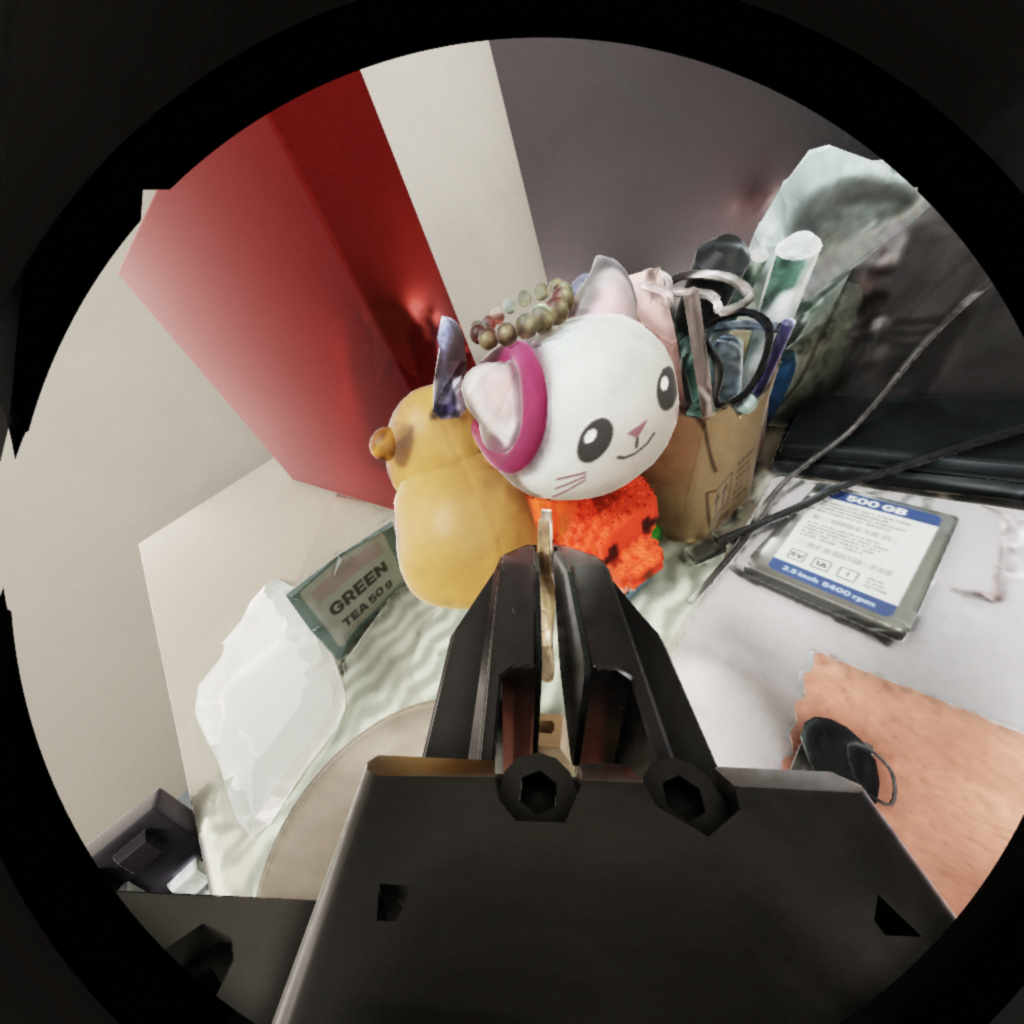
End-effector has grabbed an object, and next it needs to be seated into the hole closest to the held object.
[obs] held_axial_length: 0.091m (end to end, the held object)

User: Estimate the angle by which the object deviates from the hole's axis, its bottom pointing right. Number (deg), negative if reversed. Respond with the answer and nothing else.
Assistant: -15
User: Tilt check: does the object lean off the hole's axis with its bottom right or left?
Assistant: left
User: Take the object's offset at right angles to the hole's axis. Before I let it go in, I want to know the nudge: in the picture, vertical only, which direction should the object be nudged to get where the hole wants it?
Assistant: Down
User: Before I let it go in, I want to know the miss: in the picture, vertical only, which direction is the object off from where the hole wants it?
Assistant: Up
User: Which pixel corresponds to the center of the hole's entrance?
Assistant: [546, 726]
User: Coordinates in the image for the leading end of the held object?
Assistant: [546, 680]
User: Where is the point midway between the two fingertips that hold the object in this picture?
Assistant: [544, 552]
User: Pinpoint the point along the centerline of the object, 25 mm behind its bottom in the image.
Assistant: [546, 648]
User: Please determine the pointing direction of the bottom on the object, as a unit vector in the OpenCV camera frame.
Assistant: [0.06, 0.76, 0.65]
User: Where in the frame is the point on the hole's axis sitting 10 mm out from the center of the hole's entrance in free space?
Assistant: [539, 717]
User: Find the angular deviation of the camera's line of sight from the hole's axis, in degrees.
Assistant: 25
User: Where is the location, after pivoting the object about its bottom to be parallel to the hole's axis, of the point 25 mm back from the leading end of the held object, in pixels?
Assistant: [528, 649]
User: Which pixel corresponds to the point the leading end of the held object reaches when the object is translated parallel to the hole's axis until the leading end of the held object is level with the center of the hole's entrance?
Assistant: [563, 709]
